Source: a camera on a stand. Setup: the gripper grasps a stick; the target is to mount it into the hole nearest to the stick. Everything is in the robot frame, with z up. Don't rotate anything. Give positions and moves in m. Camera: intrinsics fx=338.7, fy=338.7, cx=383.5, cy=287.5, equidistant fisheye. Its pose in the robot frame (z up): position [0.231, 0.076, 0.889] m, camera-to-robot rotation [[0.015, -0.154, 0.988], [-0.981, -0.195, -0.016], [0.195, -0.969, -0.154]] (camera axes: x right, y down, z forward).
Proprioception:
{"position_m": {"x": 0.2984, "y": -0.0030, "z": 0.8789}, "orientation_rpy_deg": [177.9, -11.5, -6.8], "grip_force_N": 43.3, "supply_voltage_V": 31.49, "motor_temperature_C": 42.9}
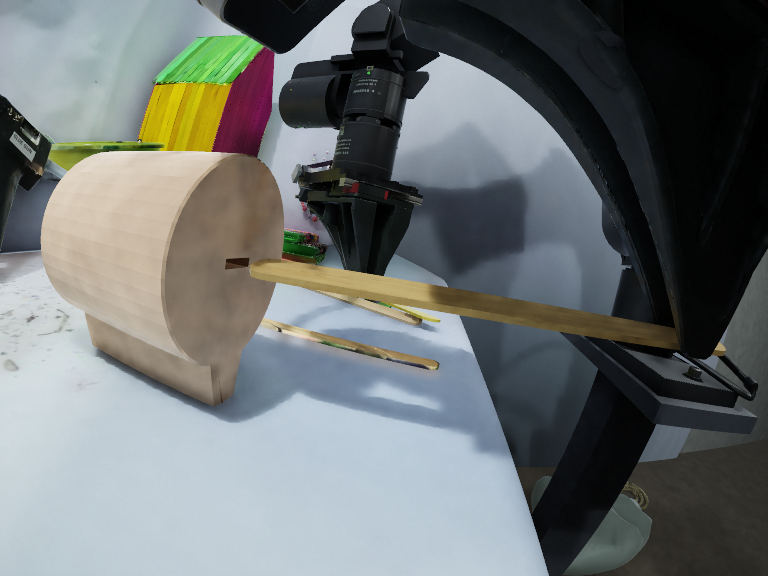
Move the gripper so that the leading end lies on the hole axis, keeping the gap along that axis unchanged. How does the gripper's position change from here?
{"x": 0.0004, "y": -0.0001, "z": -0.0003}
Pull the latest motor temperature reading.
42.9 C
